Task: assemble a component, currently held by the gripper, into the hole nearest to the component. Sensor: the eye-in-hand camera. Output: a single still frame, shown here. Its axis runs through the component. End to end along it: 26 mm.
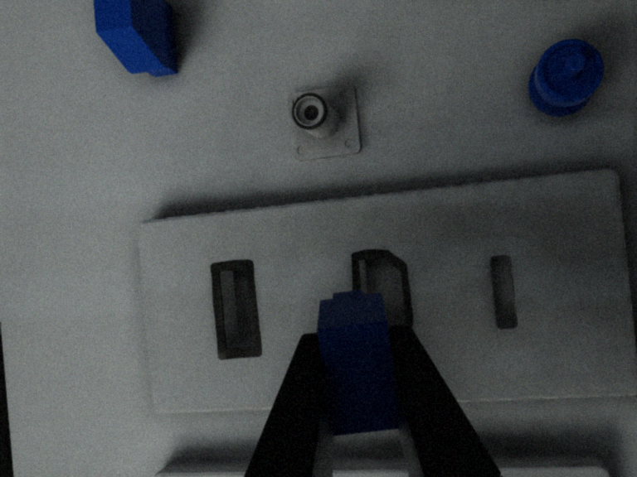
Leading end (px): (356, 326)
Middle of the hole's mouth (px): (381, 296)
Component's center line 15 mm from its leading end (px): (358, 354)
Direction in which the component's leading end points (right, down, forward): [0.04, -0.23, 0.97]
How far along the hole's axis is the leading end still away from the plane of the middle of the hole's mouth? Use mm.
Hard to tell from nearly end-on: roughly 9 to 25 mm. A side view would settle it.
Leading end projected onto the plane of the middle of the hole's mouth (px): (365, 319)
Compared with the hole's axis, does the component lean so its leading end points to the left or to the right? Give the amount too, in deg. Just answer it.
10.4° left
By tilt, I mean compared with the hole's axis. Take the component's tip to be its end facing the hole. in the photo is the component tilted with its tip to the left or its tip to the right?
left
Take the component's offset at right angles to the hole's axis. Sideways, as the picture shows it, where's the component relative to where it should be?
Too far left
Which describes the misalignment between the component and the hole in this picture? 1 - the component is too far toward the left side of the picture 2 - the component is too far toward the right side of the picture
1
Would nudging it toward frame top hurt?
No
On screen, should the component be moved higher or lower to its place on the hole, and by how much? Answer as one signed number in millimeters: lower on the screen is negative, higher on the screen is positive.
+5 mm
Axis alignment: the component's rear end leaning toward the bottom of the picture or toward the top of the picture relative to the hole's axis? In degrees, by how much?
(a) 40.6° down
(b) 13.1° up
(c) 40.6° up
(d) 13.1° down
d
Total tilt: 16.8°
